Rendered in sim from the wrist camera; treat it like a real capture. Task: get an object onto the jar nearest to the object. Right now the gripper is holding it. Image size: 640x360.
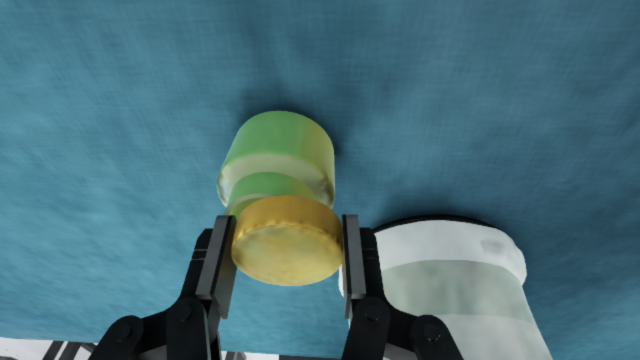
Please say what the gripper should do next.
Swing the object's back end 3.4° left, pivoting on its leading end. Shift the object 9.3 mm left and 2.3 mm to the far side. Then guide it straight on.
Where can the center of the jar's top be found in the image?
(269, 224)
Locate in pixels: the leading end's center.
(289, 230)
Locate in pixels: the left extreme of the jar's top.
(223, 217)
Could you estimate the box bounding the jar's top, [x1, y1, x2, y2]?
[223, 193, 315, 250]
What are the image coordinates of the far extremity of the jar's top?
(266, 249)
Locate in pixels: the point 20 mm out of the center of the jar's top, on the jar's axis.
(262, 263)
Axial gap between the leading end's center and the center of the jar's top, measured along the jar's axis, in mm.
3.1 mm
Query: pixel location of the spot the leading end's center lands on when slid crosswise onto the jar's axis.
(268, 230)
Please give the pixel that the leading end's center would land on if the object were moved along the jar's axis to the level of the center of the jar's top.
(290, 224)
